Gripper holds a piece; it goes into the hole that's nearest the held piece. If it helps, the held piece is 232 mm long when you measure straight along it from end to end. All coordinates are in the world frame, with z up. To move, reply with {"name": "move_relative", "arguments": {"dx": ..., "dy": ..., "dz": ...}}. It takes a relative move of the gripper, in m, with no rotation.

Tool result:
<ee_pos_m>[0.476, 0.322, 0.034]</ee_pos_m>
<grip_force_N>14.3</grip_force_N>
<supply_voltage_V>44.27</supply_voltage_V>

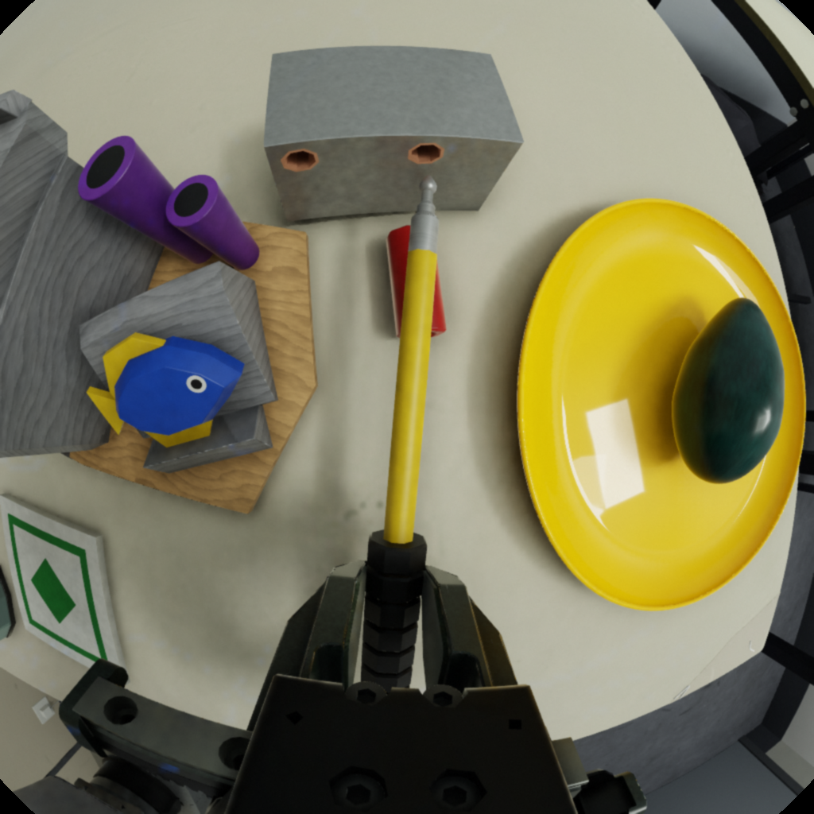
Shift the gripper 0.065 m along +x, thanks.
{"name": "move_relative", "arguments": {"dx": 0.065, "dy": 0.000, "dz": 0.000}}

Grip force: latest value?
14.3 N
